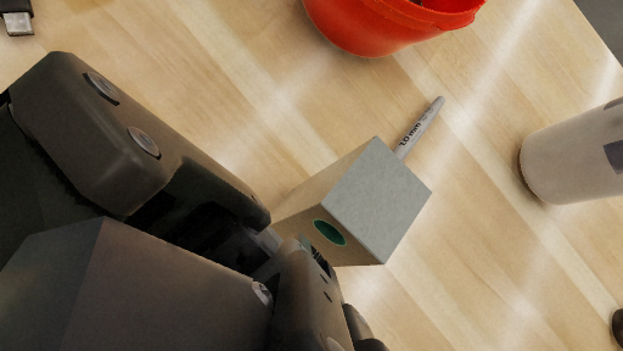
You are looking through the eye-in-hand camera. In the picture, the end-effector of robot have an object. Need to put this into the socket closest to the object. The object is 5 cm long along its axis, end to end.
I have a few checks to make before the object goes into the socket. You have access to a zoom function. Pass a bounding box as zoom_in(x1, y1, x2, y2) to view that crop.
zoom_in(260, 190, 390, 320)
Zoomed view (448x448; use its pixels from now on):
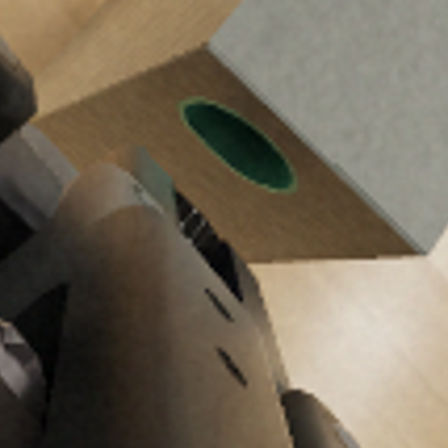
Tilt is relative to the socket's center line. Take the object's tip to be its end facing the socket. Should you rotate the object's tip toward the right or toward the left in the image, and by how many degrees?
Toward the left, 7.2°
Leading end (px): (185, 215)
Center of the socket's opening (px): (236, 144)
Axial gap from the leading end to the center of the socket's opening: 11 mm
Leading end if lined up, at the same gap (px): (182, 213)
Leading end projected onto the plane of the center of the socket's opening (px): (238, 146)
